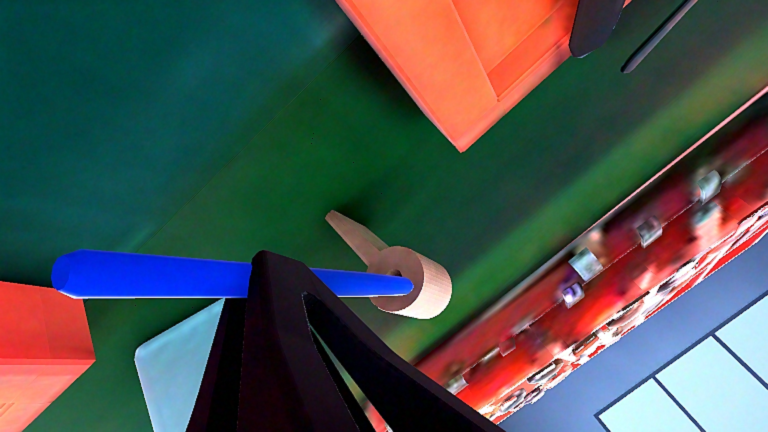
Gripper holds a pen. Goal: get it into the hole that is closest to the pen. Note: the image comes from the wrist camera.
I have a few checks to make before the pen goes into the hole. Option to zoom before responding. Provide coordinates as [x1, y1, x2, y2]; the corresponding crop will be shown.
[360, 240, 460, 340]
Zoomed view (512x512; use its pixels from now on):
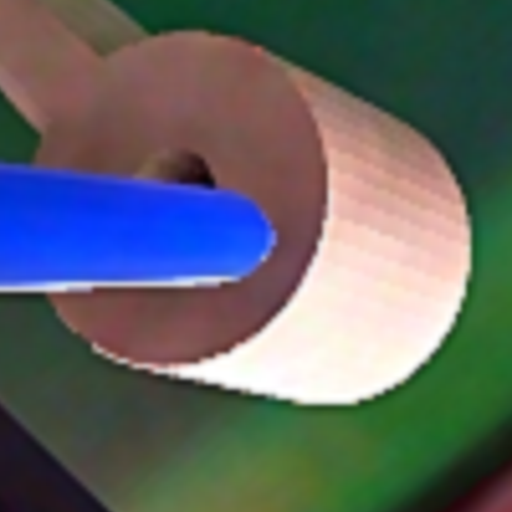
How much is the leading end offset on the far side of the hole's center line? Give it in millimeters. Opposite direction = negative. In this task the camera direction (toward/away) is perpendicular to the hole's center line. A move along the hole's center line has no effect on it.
-9.4
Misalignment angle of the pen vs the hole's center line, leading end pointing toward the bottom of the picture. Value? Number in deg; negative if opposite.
-7
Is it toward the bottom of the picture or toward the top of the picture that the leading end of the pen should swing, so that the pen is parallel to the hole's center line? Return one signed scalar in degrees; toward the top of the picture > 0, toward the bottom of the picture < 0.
-7
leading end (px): [255, 237]
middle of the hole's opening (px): [172, 195]
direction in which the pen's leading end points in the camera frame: [0.49, 0.15, 0.86]
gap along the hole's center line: 2.9 mm
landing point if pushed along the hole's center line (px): [271, 242]
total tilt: 7 degrees
